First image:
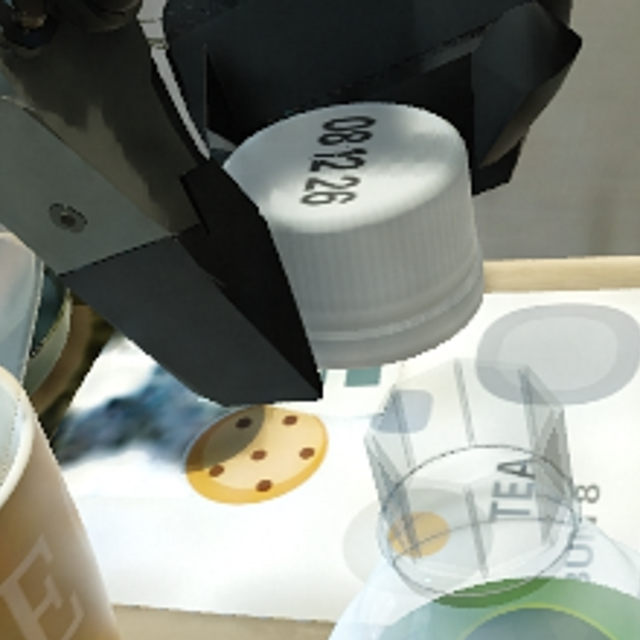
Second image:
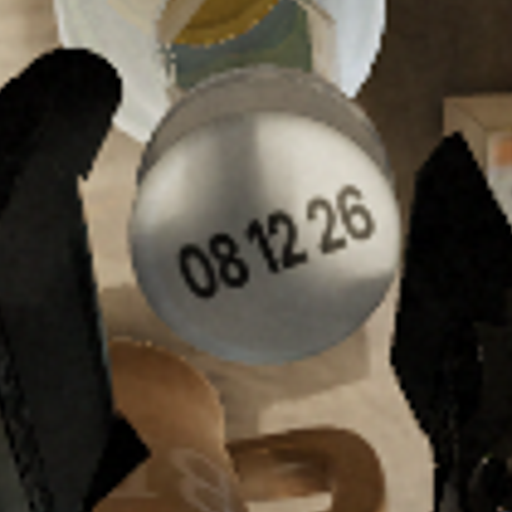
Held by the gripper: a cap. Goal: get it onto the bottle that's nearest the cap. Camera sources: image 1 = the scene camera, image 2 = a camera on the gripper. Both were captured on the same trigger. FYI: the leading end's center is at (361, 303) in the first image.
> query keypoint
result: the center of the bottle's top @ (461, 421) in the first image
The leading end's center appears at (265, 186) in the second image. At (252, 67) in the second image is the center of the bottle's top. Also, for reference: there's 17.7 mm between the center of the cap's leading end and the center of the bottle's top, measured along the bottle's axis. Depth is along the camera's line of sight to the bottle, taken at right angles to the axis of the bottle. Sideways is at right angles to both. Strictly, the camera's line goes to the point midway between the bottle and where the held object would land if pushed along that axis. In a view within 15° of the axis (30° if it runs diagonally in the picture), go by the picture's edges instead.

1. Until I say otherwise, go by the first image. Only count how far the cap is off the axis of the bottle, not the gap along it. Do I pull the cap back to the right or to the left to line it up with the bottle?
right
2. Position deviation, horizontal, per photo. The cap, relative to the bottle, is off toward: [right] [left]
Left
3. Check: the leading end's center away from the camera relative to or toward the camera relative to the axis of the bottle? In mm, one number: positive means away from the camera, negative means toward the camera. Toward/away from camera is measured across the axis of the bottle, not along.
7
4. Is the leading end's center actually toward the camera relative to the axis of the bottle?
No
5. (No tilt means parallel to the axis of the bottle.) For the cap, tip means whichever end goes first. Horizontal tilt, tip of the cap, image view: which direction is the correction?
Right
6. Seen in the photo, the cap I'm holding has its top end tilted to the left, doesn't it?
No
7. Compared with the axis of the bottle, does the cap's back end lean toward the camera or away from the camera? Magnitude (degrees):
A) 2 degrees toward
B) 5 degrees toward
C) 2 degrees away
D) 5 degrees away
D
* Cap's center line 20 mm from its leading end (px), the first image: (341, 162)
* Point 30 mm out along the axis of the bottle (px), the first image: (426, 238)
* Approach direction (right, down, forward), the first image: [0.23, 0.66, 0.71]
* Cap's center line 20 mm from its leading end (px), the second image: (265, 243)
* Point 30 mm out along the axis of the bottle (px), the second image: (281, 123)
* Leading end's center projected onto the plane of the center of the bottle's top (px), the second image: (251, 147)
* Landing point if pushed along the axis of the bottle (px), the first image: (385, 404)
